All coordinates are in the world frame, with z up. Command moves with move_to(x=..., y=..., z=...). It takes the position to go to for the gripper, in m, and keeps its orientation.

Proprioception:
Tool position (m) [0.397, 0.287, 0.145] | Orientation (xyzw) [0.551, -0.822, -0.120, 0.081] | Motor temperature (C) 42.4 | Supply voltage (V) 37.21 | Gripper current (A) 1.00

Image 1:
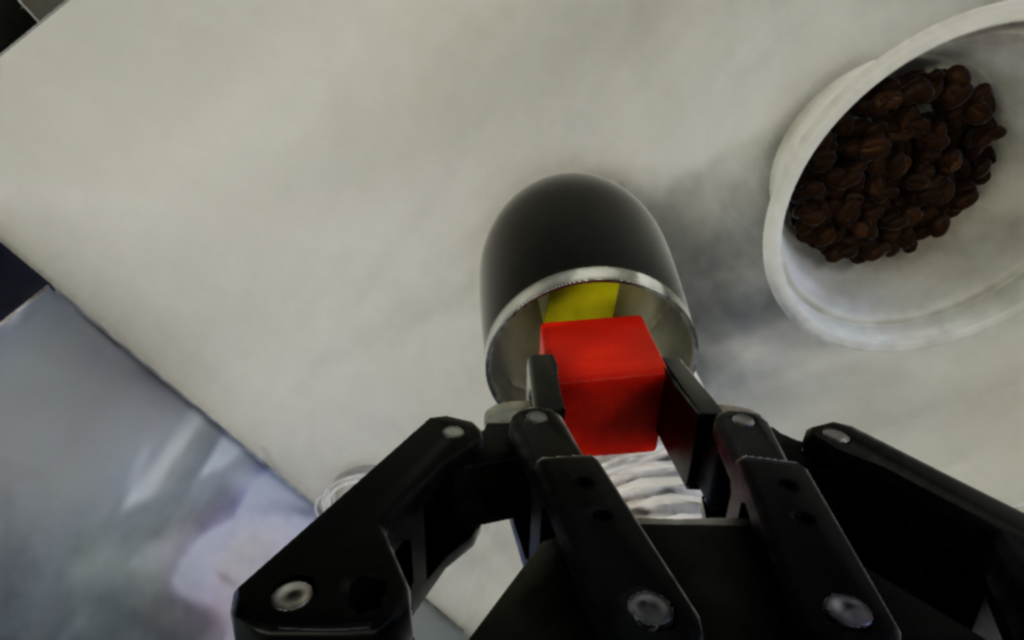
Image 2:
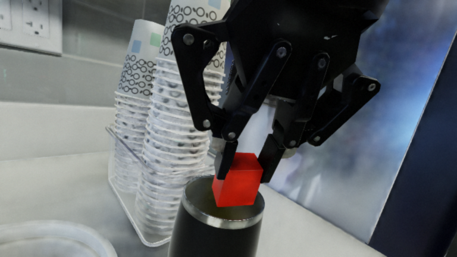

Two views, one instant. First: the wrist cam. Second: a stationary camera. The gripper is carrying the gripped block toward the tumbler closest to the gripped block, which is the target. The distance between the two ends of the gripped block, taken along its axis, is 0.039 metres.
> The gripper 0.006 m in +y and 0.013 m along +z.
move_to(x=0.397, y=0.293, z=0.158)
